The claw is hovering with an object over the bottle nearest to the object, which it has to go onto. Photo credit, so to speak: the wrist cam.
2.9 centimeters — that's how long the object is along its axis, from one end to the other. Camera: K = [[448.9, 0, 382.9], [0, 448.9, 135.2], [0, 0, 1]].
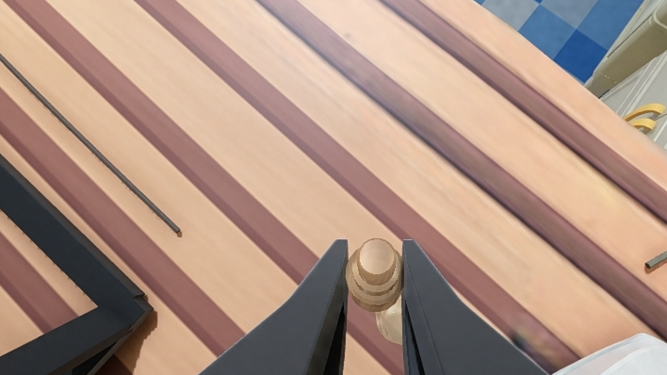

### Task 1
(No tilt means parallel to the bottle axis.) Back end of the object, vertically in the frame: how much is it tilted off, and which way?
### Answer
13°, up
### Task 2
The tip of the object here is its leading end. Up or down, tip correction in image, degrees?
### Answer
Up 13°
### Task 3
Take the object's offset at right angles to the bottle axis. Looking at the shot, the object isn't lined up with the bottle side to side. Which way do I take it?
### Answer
Right
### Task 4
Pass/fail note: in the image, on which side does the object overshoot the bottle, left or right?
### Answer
Left
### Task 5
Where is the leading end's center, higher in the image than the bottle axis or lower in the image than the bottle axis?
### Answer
Higher
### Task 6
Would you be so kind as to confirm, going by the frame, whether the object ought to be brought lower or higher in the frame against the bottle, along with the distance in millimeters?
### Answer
Lower, 10.7 mm
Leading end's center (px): (375, 282)
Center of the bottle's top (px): (403, 323)
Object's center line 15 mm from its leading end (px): (375, 270)
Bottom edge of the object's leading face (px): (375, 312)
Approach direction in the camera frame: [-0.03, 0.25, 0.97]
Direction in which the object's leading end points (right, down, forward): [-0.02, 0.47, 0.88]
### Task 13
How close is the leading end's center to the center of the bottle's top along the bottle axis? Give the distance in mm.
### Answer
Hard to tell from nearly end-on: about 1 to 15 mm. A side view would settle it.
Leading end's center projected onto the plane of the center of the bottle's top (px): (375, 281)
